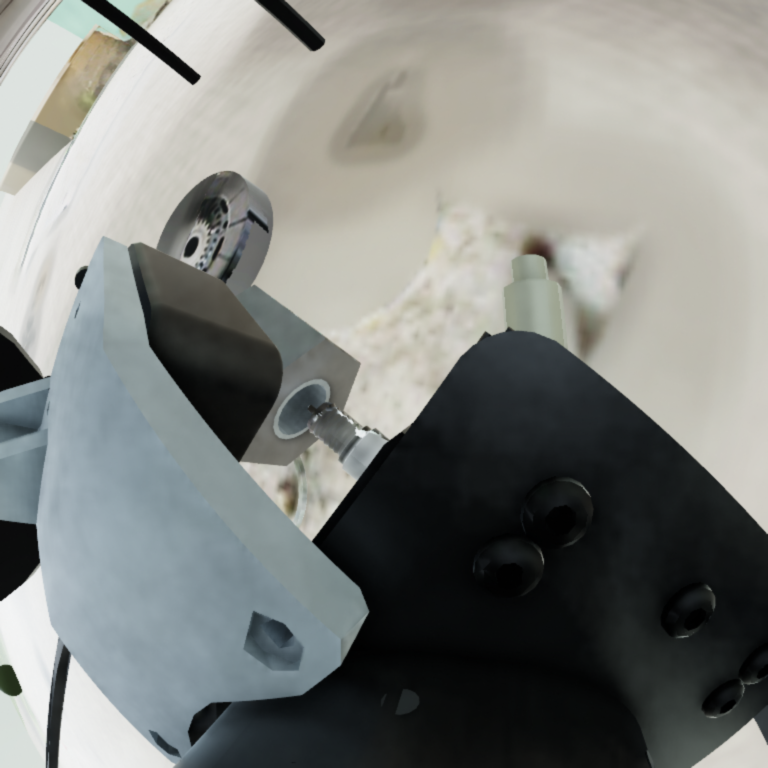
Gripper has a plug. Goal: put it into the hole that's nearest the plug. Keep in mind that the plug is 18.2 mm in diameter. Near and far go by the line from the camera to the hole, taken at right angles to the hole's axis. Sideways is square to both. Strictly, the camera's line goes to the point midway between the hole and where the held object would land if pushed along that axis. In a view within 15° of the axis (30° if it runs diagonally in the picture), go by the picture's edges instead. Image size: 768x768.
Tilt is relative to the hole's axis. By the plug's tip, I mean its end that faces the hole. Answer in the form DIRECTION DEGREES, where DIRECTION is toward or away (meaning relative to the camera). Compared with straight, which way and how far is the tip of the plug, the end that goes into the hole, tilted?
toward 14
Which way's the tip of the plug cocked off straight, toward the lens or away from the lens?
Toward
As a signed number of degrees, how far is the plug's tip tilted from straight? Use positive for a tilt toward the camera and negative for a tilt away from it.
+14°
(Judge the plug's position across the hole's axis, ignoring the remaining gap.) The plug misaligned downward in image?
No
